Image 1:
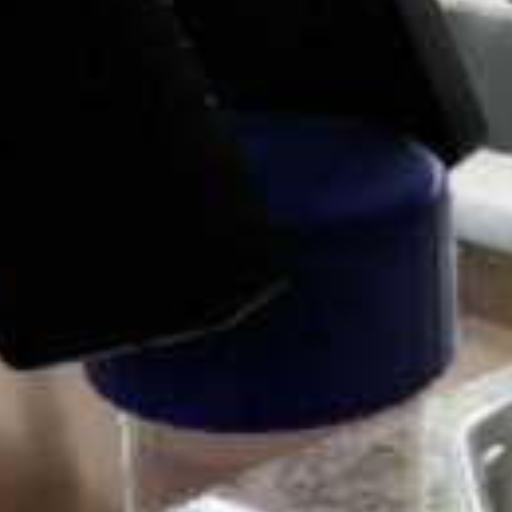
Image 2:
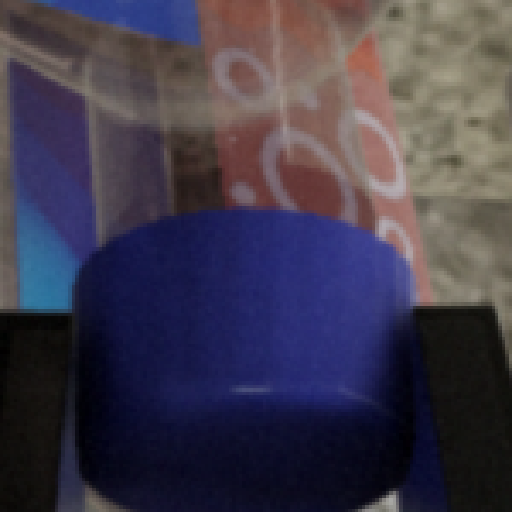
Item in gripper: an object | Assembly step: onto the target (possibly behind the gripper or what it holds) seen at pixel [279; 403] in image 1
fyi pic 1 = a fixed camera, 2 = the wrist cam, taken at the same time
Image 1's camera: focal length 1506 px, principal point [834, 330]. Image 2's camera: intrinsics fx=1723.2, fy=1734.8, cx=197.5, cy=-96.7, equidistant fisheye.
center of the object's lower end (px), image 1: [277, 344]
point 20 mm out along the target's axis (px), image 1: [273, 186]
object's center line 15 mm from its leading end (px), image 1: [266, 184]
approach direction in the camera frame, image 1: [-0.10, 0.94, 0.34]
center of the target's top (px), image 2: [240, 245]
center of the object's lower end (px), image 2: [244, 299]
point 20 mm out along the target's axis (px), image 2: [267, 441]
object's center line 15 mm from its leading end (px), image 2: [246, 452]
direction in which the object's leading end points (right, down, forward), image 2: [0.00, -0.74, 0.67]
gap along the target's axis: 5.7 mm
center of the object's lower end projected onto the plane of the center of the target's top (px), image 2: [237, 246]
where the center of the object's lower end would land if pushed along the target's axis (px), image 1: [279, 404]

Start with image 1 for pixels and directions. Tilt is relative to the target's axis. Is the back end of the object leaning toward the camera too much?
Yes

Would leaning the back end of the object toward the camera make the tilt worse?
Yes

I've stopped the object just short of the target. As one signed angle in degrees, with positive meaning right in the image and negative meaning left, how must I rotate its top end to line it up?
2.0°

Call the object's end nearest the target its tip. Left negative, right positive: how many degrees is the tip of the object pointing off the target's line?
2.0°
